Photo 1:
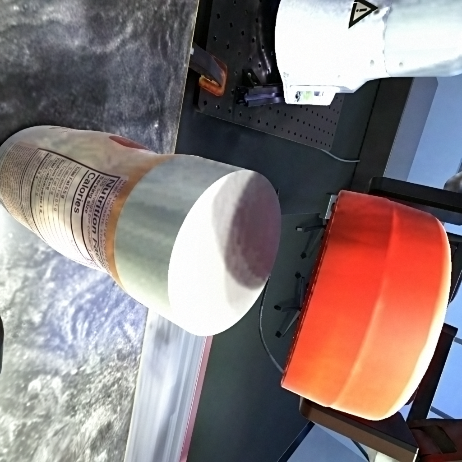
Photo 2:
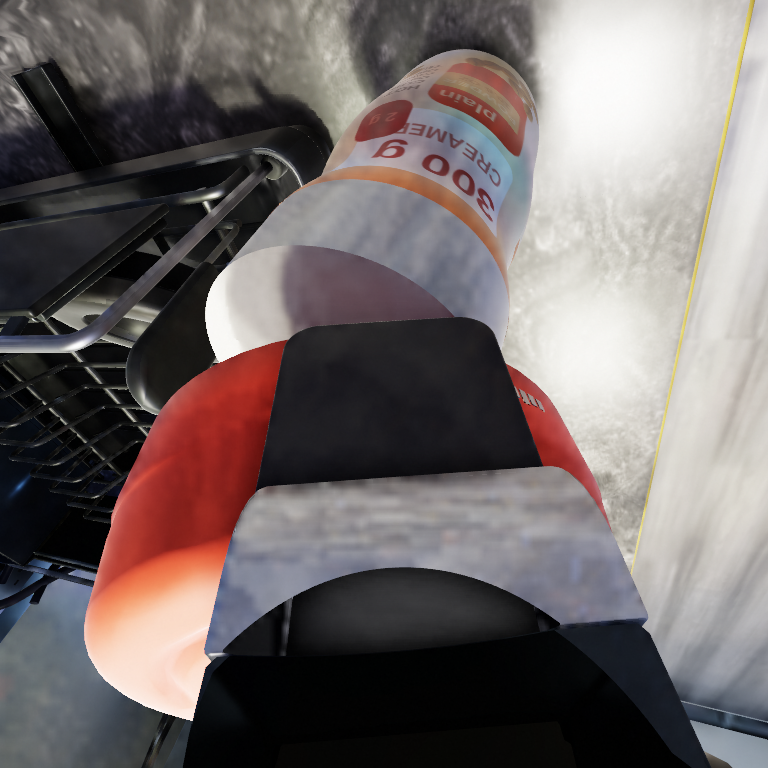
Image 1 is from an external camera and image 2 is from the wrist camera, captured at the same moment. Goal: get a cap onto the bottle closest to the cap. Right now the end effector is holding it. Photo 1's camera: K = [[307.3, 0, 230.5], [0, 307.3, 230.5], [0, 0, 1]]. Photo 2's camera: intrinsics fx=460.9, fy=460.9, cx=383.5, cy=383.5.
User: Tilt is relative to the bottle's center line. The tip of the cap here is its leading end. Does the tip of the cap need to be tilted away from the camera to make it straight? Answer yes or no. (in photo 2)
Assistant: no
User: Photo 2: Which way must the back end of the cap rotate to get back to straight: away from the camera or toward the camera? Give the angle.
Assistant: Away from the camera, 10.7°
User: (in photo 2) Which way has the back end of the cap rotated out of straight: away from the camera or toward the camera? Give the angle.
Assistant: Toward the camera, 10.7°
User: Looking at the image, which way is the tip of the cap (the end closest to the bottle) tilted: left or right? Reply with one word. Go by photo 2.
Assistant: left
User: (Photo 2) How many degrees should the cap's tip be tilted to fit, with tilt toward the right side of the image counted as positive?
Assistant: 18.0°
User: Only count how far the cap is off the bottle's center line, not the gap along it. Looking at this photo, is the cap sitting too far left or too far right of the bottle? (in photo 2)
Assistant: It's sitting too far right.
